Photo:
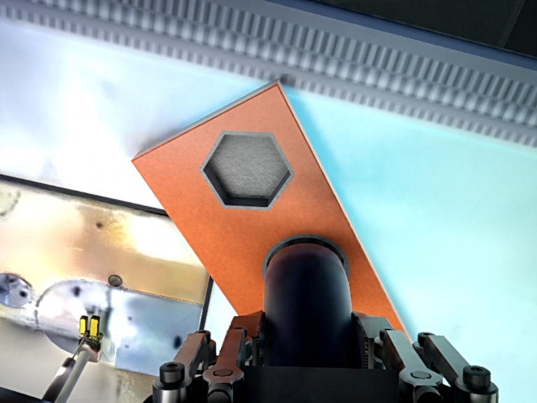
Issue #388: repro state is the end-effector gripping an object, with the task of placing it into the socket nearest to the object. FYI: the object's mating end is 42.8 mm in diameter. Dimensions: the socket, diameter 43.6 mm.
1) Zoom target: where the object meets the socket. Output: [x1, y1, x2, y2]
[180, 190, 380, 390]
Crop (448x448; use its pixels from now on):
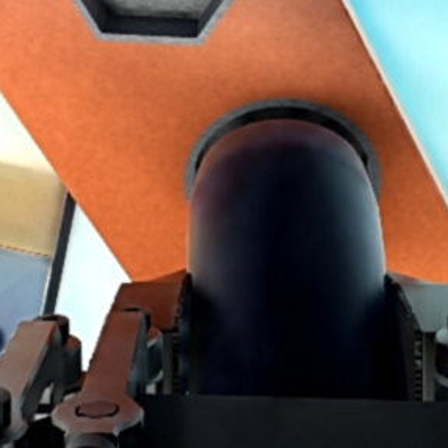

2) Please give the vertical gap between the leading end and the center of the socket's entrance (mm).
2.6 mm

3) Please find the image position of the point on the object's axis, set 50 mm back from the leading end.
[289, 352]

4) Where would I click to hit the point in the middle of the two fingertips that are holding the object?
[284, 282]

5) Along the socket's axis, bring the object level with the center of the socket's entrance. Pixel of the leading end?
[280, 173]

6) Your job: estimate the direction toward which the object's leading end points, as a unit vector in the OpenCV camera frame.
[0.03, -0.57, 0.82]

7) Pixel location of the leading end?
[280, 180]

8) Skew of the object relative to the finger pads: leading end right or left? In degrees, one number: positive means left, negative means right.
0

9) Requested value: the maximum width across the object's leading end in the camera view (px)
167 px

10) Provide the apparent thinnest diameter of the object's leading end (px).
123 px

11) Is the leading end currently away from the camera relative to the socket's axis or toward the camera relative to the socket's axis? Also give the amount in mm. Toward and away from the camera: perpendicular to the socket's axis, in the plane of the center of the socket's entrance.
toward, 2.9 mm

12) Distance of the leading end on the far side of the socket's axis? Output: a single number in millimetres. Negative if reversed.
-2.9

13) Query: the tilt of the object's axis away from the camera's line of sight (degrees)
43°

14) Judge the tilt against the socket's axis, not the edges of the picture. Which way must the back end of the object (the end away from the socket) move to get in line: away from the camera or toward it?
Toward it

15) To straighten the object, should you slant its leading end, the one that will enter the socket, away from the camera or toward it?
away

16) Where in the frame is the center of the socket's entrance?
[282, 183]

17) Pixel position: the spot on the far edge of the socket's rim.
[285, 255]

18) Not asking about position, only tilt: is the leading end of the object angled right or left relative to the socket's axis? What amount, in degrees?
0°
